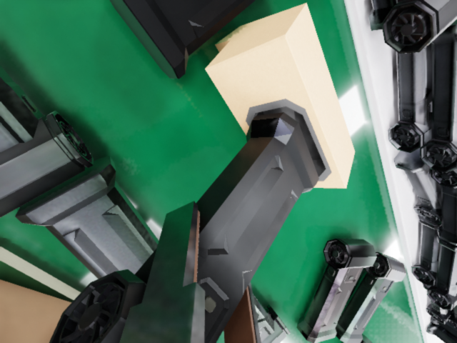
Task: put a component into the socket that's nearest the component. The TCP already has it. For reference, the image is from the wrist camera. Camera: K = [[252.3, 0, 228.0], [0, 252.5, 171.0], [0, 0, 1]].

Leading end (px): (286, 151)
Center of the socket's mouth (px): (288, 146)
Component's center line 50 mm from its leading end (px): (249, 205)
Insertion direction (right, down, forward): [0.43, -0.74, 0.52]
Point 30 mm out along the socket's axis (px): (274, 179)
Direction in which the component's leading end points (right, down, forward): [0.55, -0.67, 0.49]
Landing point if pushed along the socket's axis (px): (288, 146)
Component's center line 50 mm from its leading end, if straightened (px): (260, 211)
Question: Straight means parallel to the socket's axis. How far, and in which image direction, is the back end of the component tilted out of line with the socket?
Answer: 8° to the left
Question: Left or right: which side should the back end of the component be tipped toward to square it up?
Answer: Right
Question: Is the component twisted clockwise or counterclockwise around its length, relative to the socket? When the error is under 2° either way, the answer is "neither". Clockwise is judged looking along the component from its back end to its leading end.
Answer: neither
